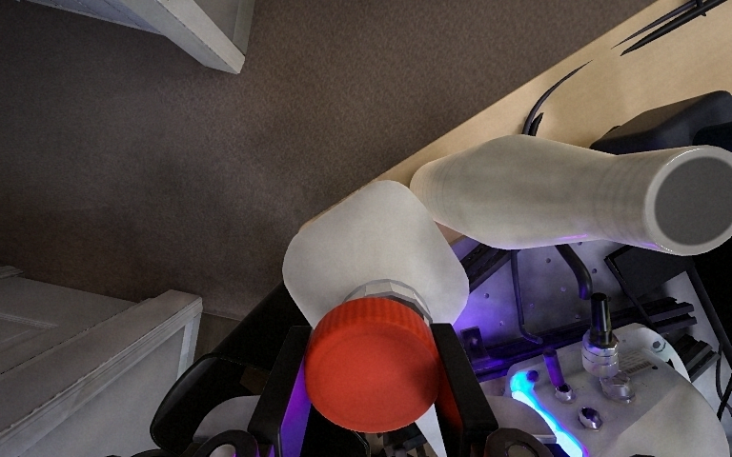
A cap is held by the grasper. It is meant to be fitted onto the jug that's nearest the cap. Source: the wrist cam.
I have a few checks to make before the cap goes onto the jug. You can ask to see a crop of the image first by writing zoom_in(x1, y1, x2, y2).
zoom_in(270, 220, 480, 430)
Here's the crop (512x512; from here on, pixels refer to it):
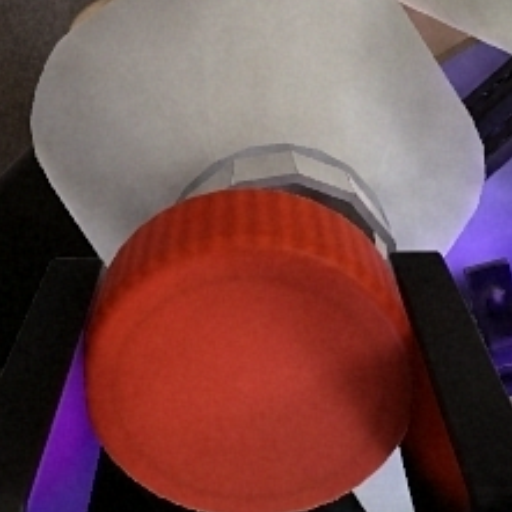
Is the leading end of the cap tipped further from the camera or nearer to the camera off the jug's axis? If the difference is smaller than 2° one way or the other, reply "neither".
nearer
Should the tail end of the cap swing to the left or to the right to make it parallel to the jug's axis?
right
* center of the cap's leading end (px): (248, 316)
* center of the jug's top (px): (283, 289)
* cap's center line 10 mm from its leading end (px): (248, 374)
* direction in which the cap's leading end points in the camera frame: [0.01, -0.27, 0.96]
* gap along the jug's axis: 5.8 mm
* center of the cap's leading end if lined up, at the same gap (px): (287, 312)
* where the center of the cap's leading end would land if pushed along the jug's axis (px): (247, 293)
